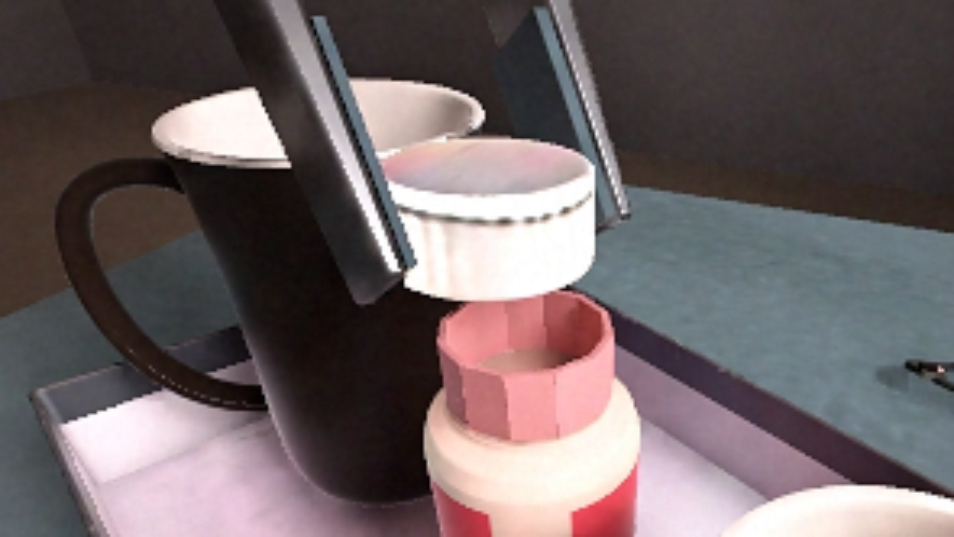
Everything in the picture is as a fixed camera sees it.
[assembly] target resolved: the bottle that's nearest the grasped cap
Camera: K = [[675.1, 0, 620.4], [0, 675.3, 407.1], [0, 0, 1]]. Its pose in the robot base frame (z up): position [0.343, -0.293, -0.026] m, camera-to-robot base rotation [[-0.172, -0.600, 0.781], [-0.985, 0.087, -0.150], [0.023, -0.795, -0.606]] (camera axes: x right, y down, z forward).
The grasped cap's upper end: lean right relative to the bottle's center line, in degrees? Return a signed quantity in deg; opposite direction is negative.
1
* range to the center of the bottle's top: 13.8 cm
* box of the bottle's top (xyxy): [437, 287, 612, 376]
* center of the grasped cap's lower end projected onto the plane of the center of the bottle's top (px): (497, 302)
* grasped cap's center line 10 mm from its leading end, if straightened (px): (488, 211)
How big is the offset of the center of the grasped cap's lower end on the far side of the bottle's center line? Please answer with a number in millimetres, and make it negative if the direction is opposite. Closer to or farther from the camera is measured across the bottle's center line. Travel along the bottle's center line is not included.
11.3
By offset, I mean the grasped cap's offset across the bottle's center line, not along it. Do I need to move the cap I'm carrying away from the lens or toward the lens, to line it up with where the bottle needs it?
I need to move it toward the lens.
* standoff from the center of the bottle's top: 9.9 mm
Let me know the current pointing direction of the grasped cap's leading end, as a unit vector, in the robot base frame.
[-0.03, 0.02, -1.00]
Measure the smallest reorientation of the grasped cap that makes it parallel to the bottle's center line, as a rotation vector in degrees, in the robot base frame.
[-1, -2, 0]
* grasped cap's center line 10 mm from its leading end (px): (489, 210)
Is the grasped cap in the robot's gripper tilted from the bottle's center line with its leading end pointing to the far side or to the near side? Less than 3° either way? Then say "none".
none
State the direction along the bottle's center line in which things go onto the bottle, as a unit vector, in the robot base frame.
[0.00, 0.00, -1.00]
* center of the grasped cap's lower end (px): (493, 258)
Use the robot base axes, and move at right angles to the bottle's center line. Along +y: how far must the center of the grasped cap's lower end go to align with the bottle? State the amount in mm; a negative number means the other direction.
-5.3
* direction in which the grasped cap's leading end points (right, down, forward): [-0.03, 0.82, 0.58]
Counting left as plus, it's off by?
5.3 mm
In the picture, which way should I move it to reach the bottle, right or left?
right
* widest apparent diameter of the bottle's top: 176 px
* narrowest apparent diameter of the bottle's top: 89 px
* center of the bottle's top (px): (525, 327)
